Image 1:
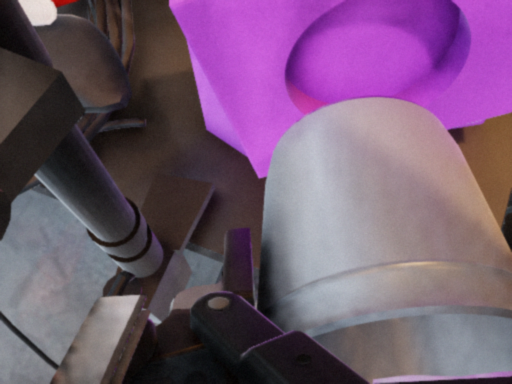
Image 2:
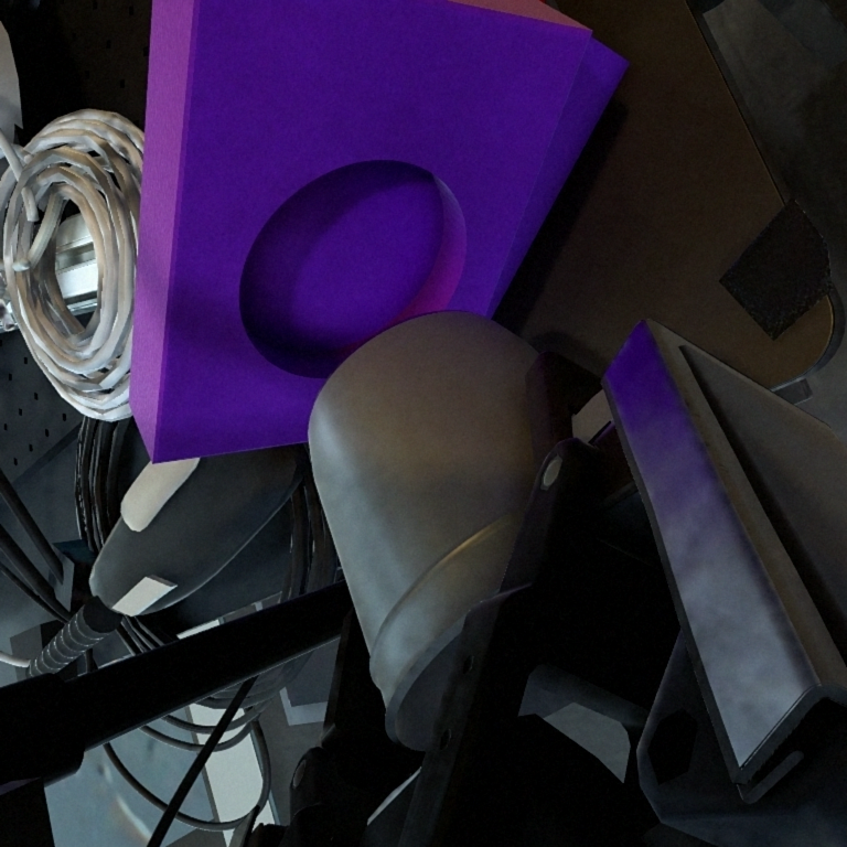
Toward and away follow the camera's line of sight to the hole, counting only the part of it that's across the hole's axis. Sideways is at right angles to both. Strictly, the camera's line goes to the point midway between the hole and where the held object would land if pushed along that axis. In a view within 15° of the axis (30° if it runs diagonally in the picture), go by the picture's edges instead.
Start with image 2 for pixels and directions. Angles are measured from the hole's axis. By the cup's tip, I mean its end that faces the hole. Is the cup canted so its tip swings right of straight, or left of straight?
Right
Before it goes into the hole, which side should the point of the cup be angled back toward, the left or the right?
It should be angled back toward the left.
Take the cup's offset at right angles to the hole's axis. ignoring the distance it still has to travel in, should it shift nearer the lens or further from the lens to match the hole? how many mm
nearer the lens, 12.3 mm
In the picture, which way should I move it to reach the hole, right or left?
right
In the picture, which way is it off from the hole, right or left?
left
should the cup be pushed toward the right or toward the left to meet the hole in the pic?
toward the right
